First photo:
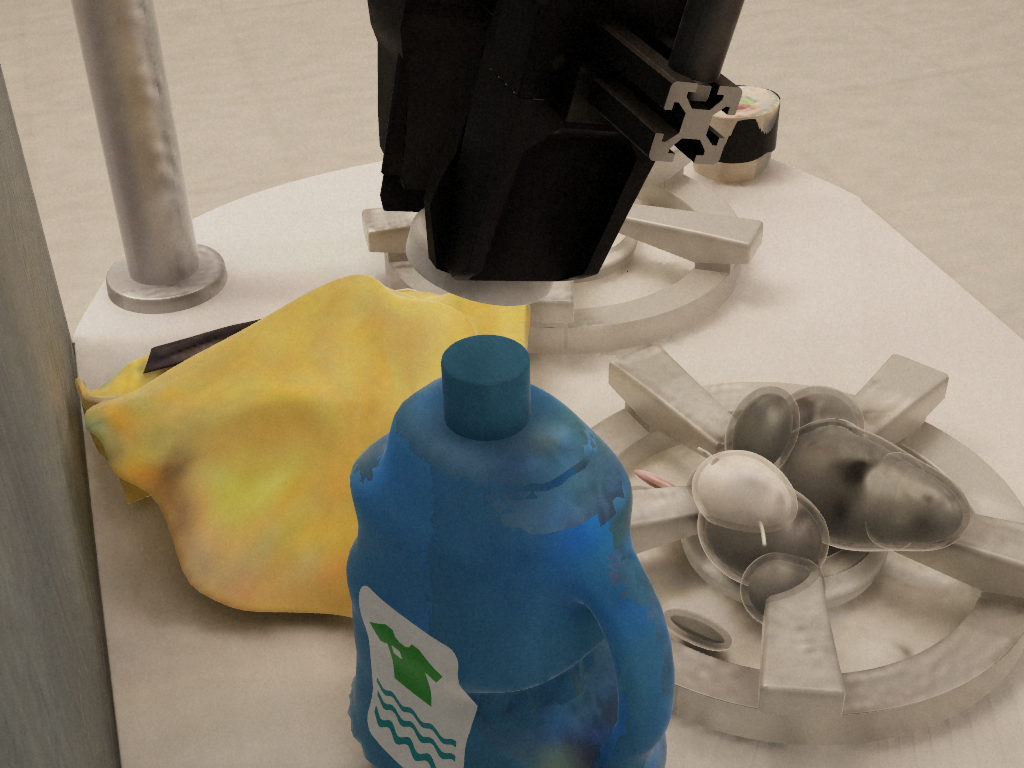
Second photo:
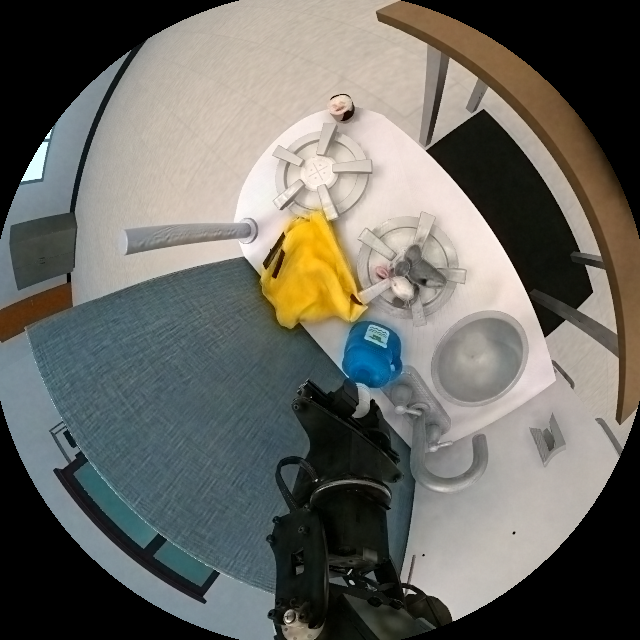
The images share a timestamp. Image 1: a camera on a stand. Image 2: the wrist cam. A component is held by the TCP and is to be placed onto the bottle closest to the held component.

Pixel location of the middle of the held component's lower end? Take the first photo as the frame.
(478, 267)

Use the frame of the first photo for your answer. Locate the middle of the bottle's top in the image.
(485, 357)

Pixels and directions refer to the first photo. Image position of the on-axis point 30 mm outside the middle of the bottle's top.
(479, 202)

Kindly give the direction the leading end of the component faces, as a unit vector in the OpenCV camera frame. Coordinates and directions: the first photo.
[-0.26, 0.82, 0.51]

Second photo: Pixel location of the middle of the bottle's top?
(361, 382)

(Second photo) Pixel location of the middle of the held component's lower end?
(356, 394)

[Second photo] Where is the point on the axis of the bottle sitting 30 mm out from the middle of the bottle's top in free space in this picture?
(354, 402)

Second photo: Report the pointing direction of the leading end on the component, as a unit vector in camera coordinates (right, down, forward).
[0.11, -0.18, 0.98]

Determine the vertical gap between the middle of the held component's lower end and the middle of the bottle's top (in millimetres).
18.4

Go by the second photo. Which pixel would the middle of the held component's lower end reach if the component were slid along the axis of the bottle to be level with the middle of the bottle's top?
(360, 383)

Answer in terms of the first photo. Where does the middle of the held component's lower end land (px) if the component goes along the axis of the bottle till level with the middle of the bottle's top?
(482, 360)

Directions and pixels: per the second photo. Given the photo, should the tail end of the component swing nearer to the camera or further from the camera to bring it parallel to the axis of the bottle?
further

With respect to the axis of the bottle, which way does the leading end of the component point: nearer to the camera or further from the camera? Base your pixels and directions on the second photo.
further

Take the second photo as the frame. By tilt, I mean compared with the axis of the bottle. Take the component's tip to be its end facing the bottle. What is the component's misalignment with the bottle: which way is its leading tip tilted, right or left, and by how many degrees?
Left, 11.2 degrees

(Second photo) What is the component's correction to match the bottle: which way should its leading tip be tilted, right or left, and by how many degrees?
Right, 11.2 degrees

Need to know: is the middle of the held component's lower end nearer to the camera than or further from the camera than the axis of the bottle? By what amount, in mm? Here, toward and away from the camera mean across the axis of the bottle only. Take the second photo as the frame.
0.9 mm further

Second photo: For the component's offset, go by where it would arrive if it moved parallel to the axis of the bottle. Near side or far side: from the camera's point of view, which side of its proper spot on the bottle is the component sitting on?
Far side
